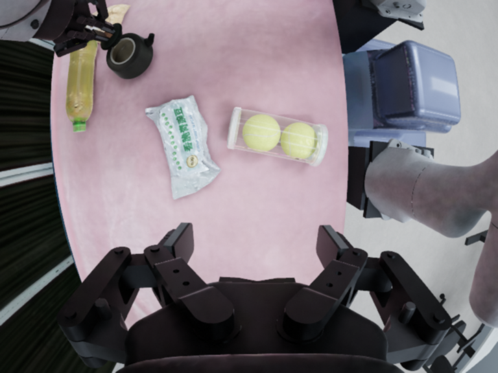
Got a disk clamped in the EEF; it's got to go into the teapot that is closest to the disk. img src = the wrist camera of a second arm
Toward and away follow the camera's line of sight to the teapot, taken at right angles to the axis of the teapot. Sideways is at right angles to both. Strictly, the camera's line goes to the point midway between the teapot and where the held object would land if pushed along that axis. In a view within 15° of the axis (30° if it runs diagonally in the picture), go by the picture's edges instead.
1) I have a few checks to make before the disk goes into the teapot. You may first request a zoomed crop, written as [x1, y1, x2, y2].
[60, 0, 160, 100]
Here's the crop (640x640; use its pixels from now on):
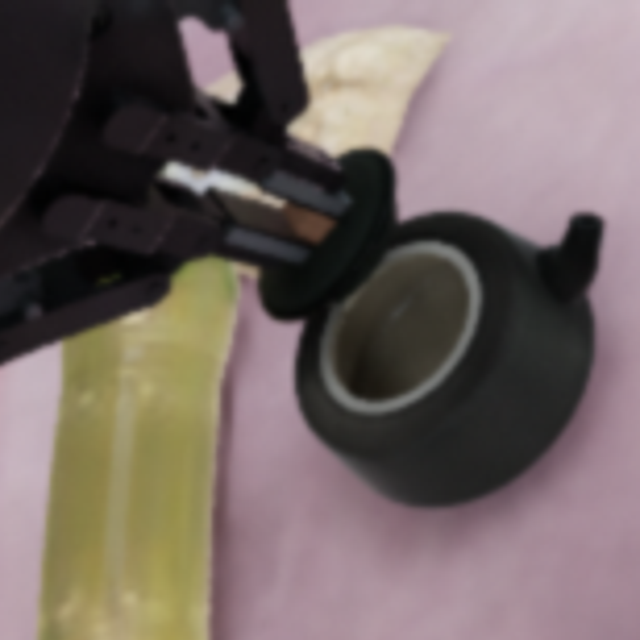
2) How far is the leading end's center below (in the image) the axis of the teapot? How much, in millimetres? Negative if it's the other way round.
-11.1
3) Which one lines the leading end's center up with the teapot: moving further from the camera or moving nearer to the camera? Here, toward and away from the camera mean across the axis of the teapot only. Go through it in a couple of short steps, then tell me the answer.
Leading end at (350, 247), teapot at (397, 325)
Gap along the axis ≈ 7.4 mm
Pushed straight in, it lands at (362, 255)
Its miss has a component of 71.3 px further from the camera
Scale that way ≈ 2.21 px/mm
Offset = 71.3 / 2.21 = 32.3 mm
Answer: Nearer
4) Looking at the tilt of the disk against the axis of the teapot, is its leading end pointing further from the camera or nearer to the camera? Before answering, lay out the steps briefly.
Leading end at (350, 247)
20 mm back along its center line: (306, 223)
If it were straight, that would be at (317, 223)
The difference has a component of 10.3 px further from the camera
At about 2.11 px/mm, that's 10.3 / 2.11 = 4.9 mm
Its rear end leans asin(4.9 / 20) = 14° that way, so its leading end points nearer to the camera
Answer: Nearer
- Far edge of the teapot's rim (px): (351, 292)
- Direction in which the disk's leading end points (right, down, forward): [0.24, -0.12, 0.96]
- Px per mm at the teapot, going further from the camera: 2.3
